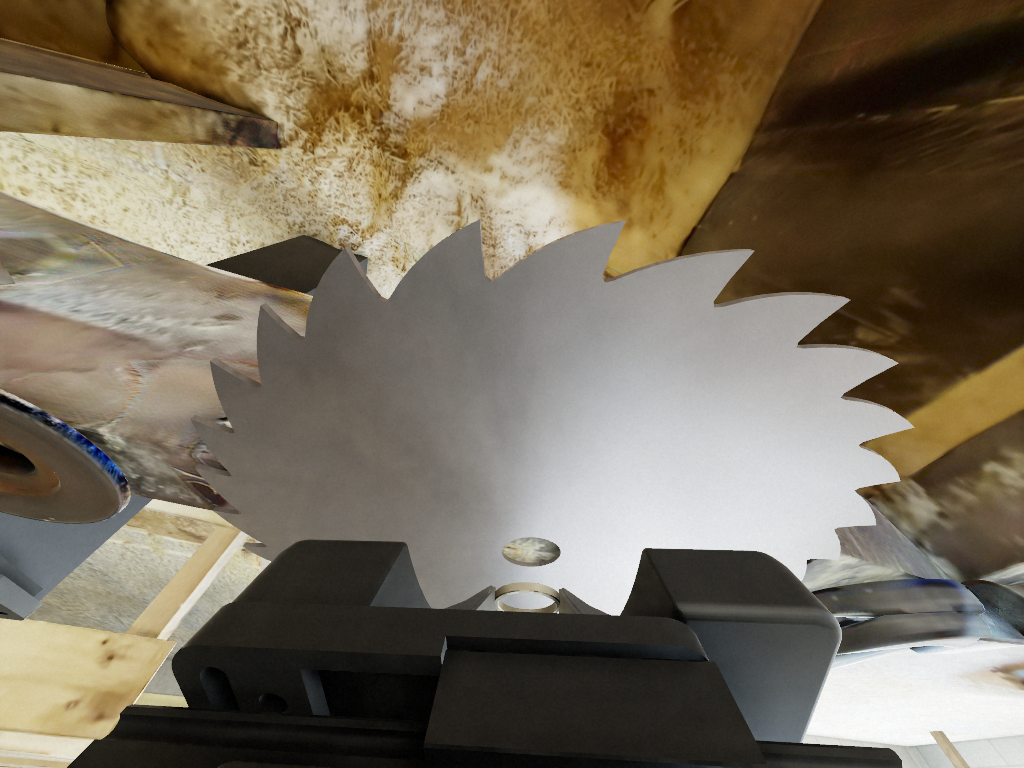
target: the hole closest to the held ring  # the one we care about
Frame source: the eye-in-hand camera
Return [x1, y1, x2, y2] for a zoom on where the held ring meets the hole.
[460, 500, 590, 630]
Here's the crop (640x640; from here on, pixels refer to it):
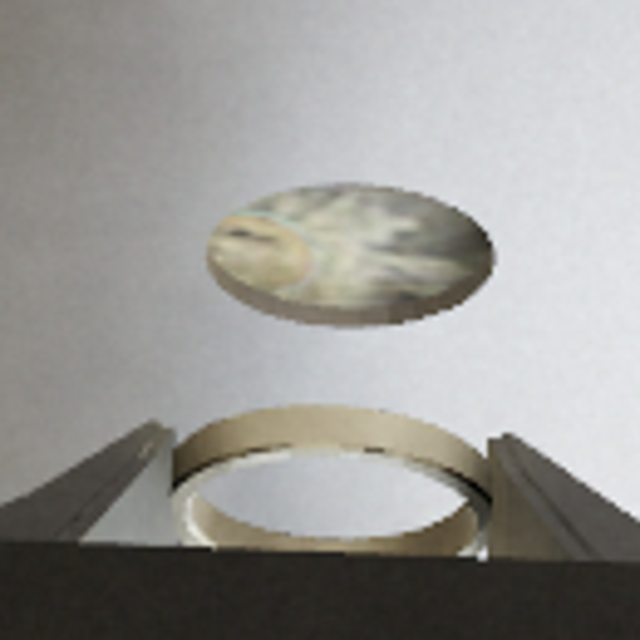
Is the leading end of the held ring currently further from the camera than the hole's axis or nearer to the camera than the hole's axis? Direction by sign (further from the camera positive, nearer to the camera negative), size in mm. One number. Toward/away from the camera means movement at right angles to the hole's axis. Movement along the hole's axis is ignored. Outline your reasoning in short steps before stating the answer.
Leading end at [330, 480], hole at [349, 260]
Gap along the axis ≈ 21.5 mm
Pushed straight in, it lands at [327, 242]
Its miss has a component of 17.6 px nearer to the camera
Scale that way ≈ 4.79 px/mm
Offset = 17.6 / 4.79 = 3.7 mm
Answer: -3.7
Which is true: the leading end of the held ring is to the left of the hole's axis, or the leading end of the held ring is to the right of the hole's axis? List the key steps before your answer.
Leading end at [330, 480], hole at [349, 260]
Gap along the axis ≈ 21.5 mm
Pushed straight in, it lands at [327, 242]
Its miss has a component of 21.9 px to the left
Scale that way ≈ 9.59 px/mm
Offset = 21.9 / 9.59 = 2.3 mm
Answer: left
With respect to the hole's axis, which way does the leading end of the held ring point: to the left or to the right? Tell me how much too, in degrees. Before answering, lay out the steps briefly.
Leading end at [330, 480]
10 mm back along its center line: [330, 611]
If it were straight, that would be at [332, 612]
The difference has a component of 1.9 px to the left
At about 11.56 px/mm, that's 1.9 / 11.56 = 0.2 mm
Its rear end leans asin(0.2 / 10) = 1° that way, so its leading end points to the right
Answer: right, 1 deg
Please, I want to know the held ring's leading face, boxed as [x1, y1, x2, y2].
[166, 403, 496, 547]
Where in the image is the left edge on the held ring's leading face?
[166, 474]
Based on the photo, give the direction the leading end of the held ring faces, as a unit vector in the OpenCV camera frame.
[0.04, -0.56, 0.83]
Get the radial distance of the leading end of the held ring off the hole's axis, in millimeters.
4.3 mm
